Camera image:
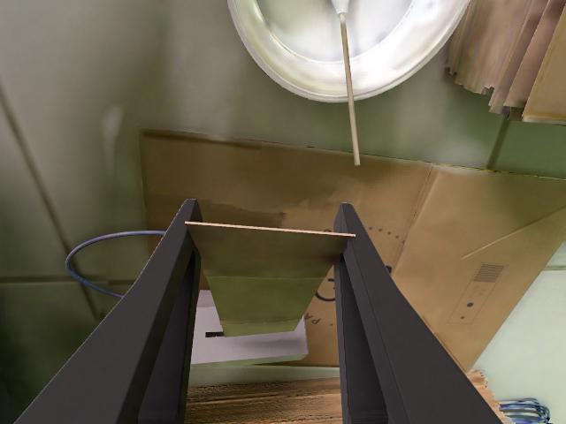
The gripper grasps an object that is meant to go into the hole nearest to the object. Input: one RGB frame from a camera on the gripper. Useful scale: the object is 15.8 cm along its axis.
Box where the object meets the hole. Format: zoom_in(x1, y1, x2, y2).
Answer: zoom_in(160, 170, 360, 370)
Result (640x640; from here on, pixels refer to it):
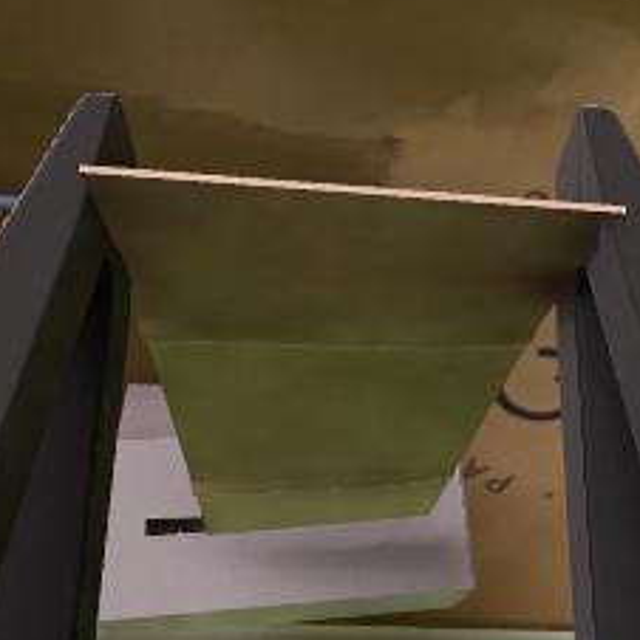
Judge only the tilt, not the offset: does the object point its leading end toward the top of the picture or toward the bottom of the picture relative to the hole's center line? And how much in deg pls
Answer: 1° up
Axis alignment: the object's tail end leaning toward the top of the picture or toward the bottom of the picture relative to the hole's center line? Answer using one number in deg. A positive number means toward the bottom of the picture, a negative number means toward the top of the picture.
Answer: 1
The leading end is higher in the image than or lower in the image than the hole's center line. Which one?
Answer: lower
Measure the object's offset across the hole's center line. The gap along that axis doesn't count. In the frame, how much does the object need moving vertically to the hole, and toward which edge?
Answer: 3.8 mm, toward the top edge
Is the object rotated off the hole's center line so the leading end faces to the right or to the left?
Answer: right
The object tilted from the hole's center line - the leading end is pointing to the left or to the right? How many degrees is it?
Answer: 4° right
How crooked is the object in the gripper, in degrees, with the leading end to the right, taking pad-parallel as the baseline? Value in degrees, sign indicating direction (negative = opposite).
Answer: -1
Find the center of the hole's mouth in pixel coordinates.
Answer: (257, 519)
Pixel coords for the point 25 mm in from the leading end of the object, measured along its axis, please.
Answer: (322, 499)
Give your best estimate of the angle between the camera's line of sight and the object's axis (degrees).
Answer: 10
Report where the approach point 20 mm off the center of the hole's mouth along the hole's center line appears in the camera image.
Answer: (261, 499)
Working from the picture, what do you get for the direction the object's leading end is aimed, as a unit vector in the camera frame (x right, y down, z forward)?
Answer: [-0.07, 0.48, 0.88]
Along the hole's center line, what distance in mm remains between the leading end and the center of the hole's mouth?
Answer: Hard to tell when looking along the axis: roughly 11 to 38 mm. A look from the side would help.
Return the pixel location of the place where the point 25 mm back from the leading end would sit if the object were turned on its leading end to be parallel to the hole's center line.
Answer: (331, 497)
